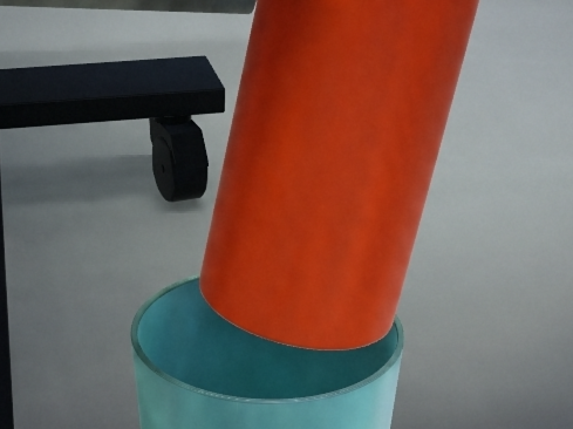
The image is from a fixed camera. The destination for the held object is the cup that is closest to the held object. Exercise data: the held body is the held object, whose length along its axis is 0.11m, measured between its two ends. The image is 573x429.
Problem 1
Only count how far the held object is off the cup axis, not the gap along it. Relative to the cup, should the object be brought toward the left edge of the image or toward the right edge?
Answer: It should be brought toward the left edge.
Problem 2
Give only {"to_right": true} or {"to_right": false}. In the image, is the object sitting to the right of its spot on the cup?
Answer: {"to_right": true}
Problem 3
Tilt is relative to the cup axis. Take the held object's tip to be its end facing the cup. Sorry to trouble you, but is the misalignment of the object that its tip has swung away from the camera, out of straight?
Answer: No
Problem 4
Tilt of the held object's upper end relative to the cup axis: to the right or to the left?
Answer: Right
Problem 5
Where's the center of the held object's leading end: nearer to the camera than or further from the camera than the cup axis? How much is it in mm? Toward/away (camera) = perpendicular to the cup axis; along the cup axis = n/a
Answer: Nearer, 0.1 mm
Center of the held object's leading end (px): (295, 303)
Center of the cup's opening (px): (267, 329)
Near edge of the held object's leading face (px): (295, 349)
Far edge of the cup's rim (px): (270, 268)
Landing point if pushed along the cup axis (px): (294, 331)
